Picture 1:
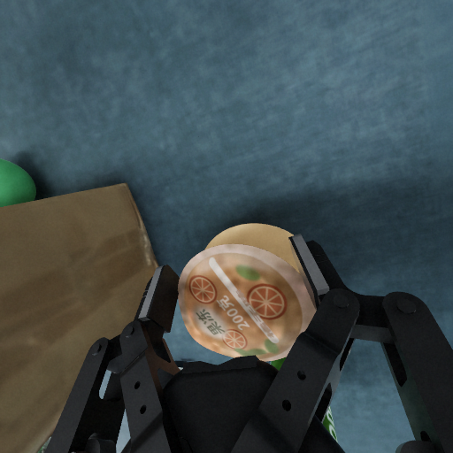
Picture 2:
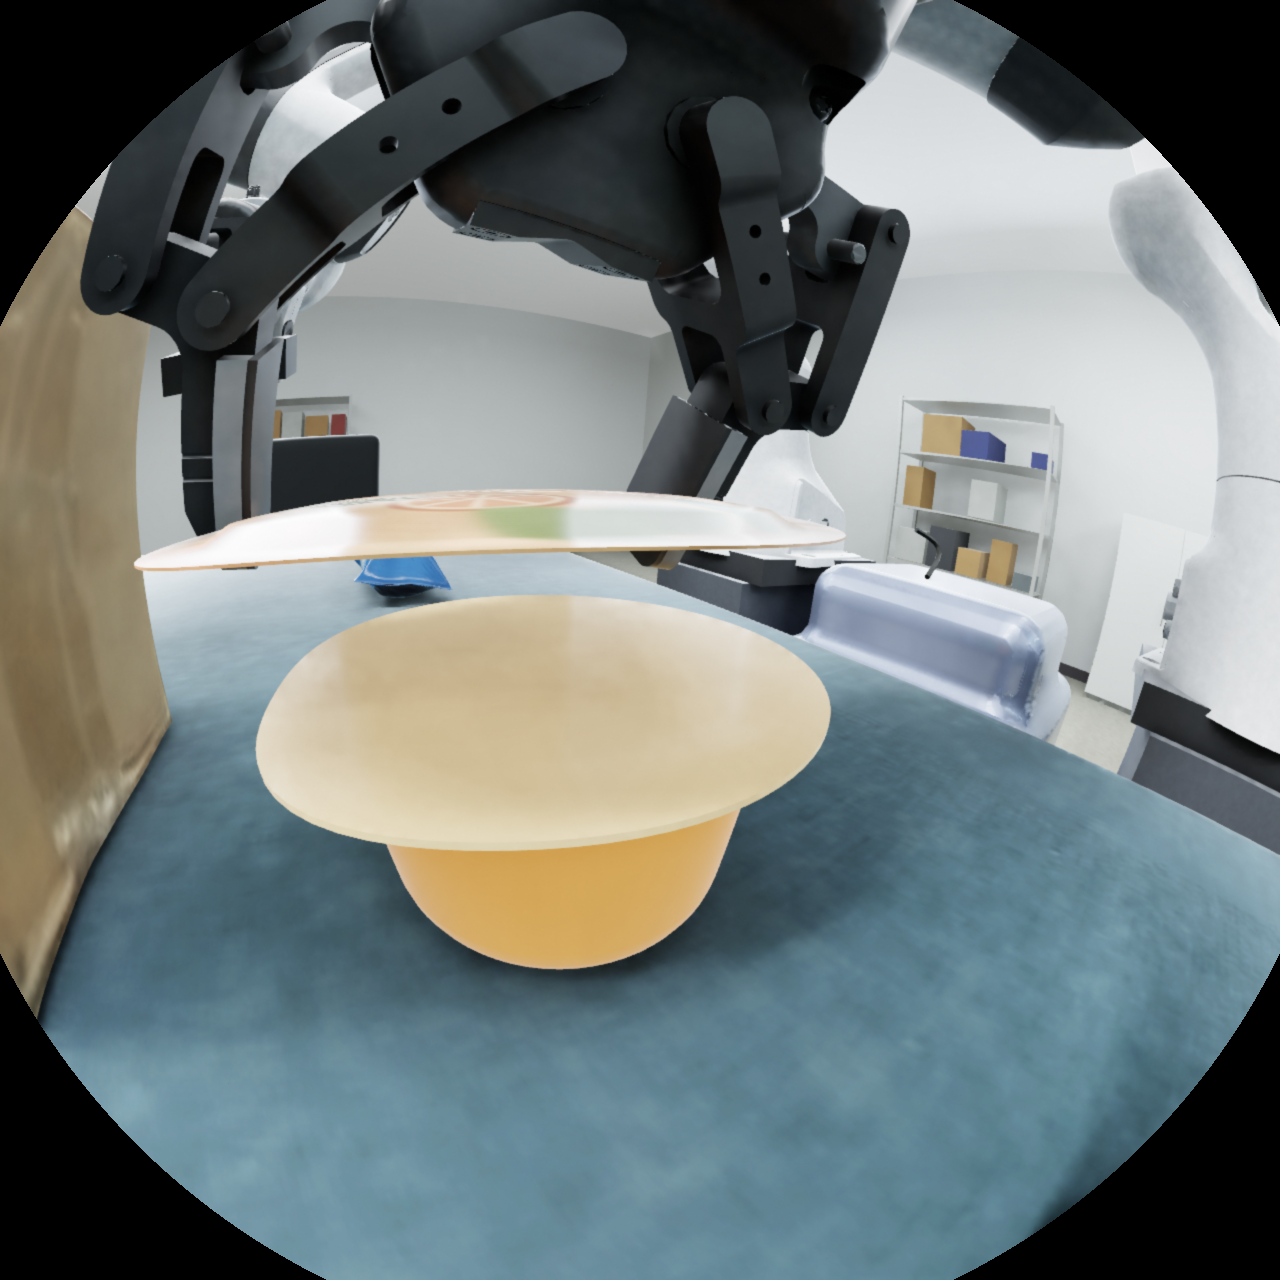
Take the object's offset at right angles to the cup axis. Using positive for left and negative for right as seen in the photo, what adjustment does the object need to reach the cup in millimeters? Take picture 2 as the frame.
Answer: -7.3 mm

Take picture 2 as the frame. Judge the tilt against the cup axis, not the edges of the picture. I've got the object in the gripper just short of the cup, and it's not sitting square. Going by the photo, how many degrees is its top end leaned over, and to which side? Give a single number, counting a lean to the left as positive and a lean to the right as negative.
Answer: 2°

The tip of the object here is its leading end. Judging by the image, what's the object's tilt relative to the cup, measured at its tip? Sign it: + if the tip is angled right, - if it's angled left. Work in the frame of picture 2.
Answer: 2°

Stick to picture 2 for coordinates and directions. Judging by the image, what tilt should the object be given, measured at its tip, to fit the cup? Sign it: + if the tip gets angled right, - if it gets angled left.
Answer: -2°

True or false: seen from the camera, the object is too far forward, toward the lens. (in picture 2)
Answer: True
